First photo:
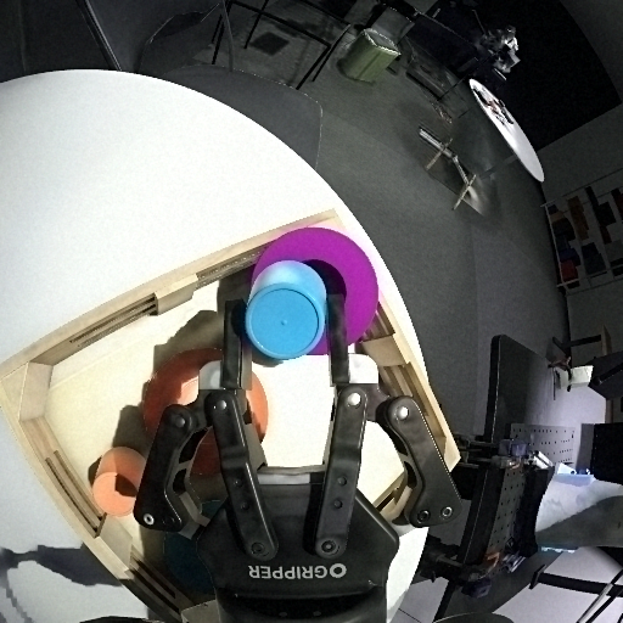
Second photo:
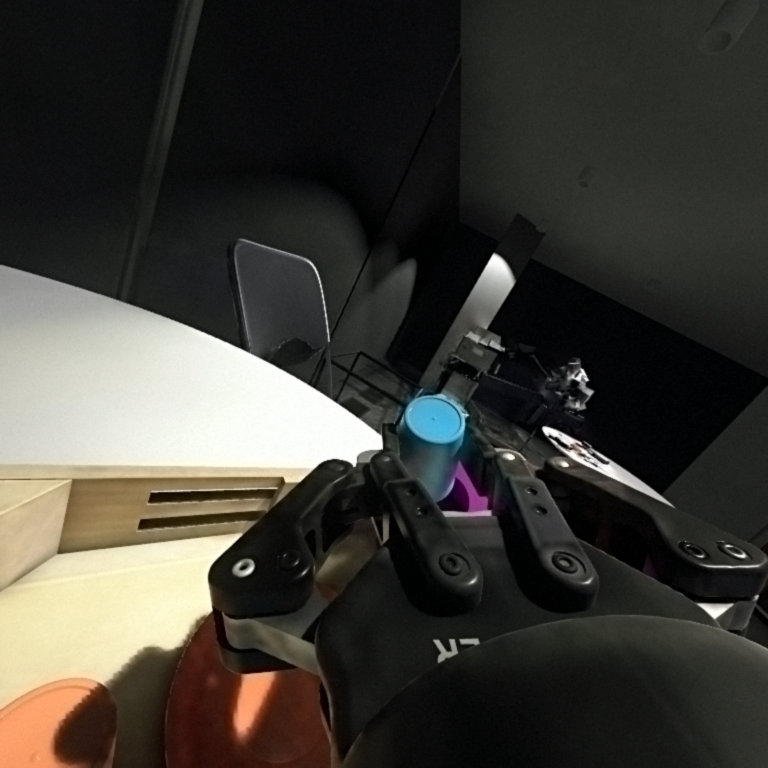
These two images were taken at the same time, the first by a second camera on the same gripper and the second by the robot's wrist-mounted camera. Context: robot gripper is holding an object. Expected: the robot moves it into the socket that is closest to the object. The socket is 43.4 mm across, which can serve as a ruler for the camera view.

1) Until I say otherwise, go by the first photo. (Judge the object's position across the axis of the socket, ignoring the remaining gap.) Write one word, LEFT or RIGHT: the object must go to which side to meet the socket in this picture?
RIGHT
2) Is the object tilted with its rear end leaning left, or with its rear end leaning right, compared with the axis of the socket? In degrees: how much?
right, 9 degrees
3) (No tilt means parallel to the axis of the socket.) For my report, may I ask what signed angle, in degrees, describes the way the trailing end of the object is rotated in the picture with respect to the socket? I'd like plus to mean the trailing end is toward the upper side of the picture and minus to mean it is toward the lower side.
-3°
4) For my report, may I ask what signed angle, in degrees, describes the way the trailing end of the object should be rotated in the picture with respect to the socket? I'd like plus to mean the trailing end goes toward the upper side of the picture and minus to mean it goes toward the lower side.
+3°
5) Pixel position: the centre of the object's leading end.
[288, 298]
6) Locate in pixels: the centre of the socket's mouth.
[312, 292]
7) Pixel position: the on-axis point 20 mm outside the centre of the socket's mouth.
[308, 296]
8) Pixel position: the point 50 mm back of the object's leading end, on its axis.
[284, 320]
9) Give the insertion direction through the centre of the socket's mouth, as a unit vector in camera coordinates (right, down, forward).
[0.12, -0.16, 0.98]
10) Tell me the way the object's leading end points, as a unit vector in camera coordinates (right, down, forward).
[-0.04, -0.22, 0.98]
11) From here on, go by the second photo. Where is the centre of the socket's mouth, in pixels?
[436, 498]
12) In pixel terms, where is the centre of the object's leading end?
[420, 471]
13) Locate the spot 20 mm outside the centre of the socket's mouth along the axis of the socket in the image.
[436, 483]
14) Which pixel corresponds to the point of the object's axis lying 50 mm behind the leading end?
[433, 421]
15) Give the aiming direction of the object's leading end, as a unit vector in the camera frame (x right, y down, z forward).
[-0.04, 0.70, 0.71]
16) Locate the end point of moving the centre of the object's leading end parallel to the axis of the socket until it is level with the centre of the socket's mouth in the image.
[422, 498]
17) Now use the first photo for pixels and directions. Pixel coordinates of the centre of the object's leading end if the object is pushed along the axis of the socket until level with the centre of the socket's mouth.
[298, 291]
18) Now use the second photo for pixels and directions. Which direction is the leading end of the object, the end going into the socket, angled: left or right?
left
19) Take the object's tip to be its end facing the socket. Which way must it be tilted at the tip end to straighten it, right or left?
right
